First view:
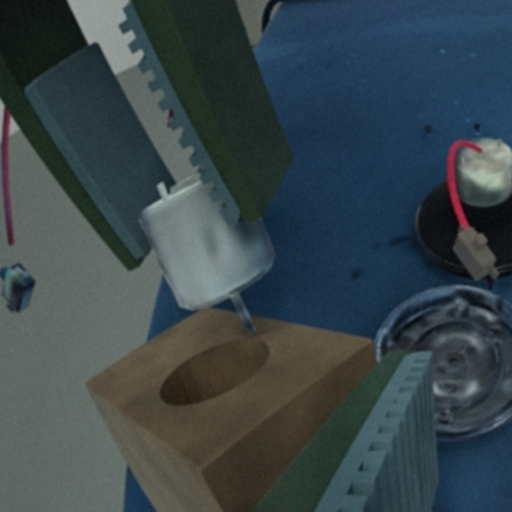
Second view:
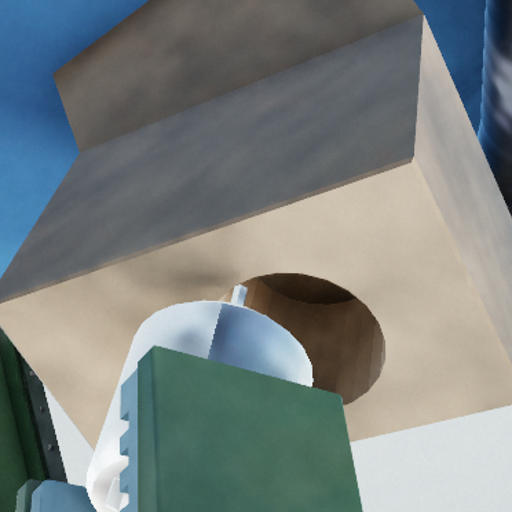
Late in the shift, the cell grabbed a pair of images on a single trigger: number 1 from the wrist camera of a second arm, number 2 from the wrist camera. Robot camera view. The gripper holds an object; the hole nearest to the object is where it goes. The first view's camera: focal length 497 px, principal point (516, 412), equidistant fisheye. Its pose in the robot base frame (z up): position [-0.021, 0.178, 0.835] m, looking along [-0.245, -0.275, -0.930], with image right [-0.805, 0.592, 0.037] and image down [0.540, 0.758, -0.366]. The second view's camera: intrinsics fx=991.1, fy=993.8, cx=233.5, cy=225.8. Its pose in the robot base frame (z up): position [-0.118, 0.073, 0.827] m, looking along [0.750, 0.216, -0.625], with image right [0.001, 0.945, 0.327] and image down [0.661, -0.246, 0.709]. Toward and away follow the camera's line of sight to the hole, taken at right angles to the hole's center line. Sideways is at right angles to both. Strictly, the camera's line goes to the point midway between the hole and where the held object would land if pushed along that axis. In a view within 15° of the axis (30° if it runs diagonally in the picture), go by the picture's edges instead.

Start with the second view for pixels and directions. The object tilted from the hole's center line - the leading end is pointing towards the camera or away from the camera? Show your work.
If it were straight, the object would be seen about 39° from end-on
It's seen about 47° from end-on
Its back end leans 47 - 39 = 8° away from the camera, so its leading end points towards the camera
Answer: Towards
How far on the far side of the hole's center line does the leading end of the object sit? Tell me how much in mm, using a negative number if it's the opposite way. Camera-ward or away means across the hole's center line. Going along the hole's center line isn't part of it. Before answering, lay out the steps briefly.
The second view: leading end at (240, 289), hole at (294, 345)
The first view: leading end at (252, 330), hole at (213, 369)
Let g be the gap along the axis, d the offset away from the second view's camera, and s the offset to the right in the second view
s ≈ -9.5 mm
In the second view it looks -6.1 mm out along the axis: 0.66 g + 0.75 d + 0.04 s = -6.1
In the first view it looks 11.6 mm across the axis (right is positive): -0.97 d - 0.25 s = 11.6
Solving: g = 2.1 mm, d = -9.5 mm
Answer: -9.5
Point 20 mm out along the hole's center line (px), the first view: (183, 283)
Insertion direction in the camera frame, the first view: [0.05, 0.81, 0.59]
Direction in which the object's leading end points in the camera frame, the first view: [0.17, 0.75, 0.64]
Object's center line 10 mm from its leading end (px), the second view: (227, 342)
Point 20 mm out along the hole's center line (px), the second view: (274, 444)
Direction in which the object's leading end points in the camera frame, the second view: [0.18, -0.66, 0.73]
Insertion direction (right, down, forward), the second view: [0.18, -0.55, 0.82]
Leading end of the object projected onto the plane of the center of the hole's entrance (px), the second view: (243, 280)
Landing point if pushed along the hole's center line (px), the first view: (254, 339)
